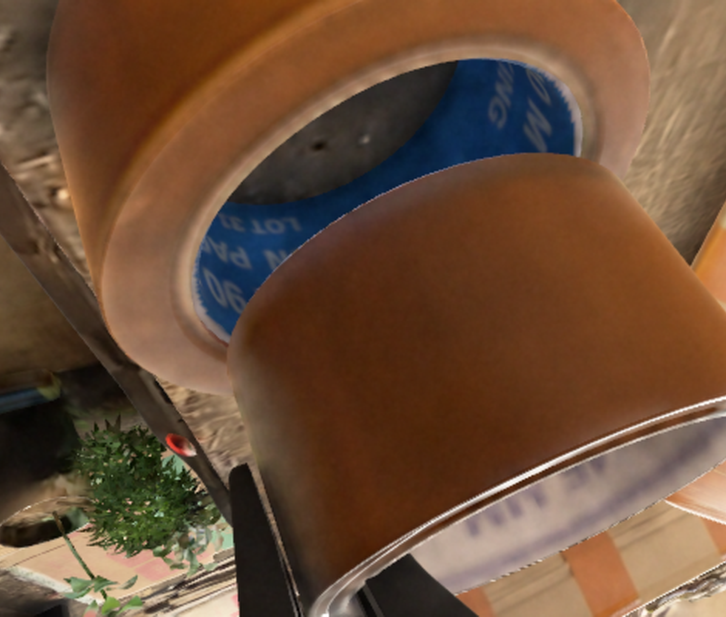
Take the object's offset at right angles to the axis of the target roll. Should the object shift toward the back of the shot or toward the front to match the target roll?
Toward the front
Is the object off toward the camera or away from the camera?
away from the camera
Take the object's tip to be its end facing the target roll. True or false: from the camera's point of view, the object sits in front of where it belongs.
False
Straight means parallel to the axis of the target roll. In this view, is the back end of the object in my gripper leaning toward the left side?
Yes
